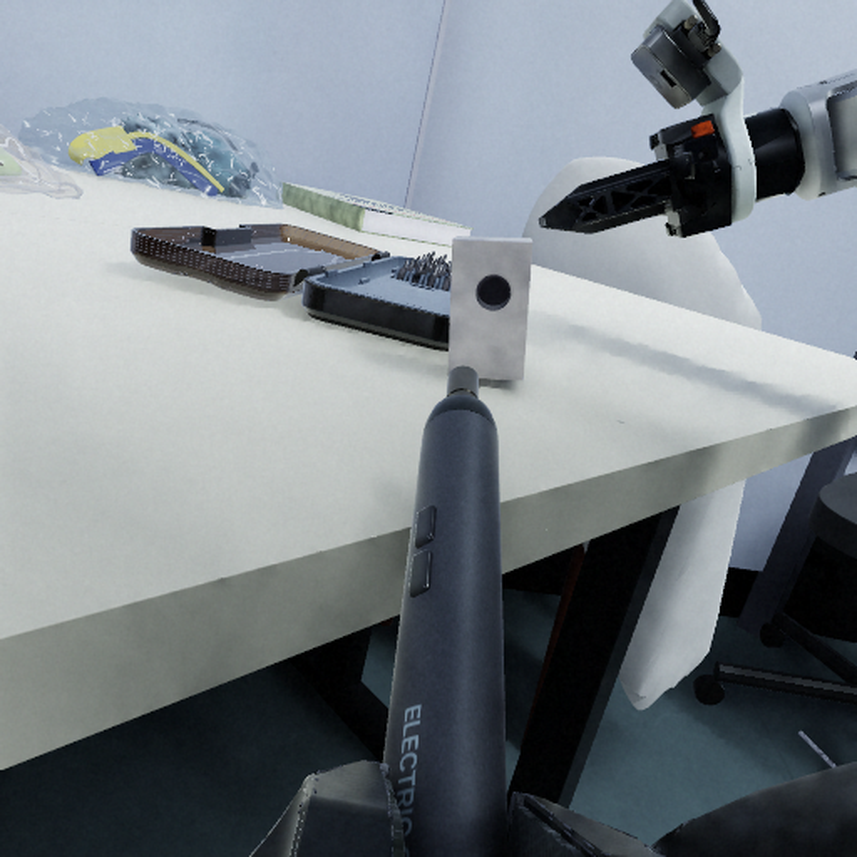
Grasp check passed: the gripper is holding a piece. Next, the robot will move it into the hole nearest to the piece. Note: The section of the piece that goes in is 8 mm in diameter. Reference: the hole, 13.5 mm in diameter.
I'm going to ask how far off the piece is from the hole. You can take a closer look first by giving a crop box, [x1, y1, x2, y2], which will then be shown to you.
[360, 210, 610, 460]
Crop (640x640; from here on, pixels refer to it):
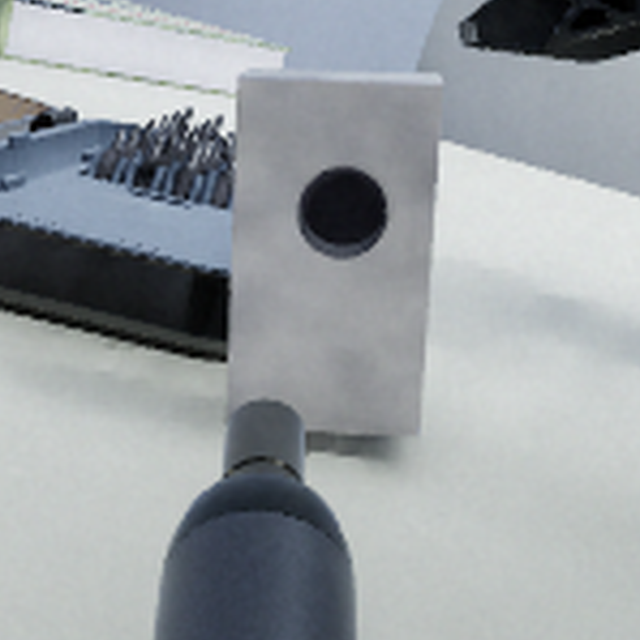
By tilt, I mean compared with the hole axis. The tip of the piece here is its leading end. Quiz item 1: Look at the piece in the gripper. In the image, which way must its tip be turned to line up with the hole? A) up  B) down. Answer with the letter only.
B
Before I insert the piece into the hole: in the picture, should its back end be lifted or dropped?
Lifted
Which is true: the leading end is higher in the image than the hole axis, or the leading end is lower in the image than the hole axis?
lower
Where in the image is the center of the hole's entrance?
[342, 213]
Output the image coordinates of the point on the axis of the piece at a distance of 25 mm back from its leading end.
[257, 593]
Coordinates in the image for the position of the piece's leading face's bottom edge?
[265, 464]
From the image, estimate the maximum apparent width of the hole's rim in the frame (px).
93 px
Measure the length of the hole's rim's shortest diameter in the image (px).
90 px
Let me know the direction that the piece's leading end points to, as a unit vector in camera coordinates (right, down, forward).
[0.07, -0.60, 0.80]
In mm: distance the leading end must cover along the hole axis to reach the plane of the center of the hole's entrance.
Hard to tell when looking along the axis: roughly 82 to 110 mm. A side view would help.
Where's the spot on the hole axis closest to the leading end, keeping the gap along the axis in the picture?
[321, 354]
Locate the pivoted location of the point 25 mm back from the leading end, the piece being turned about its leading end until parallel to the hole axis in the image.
[247, 504]
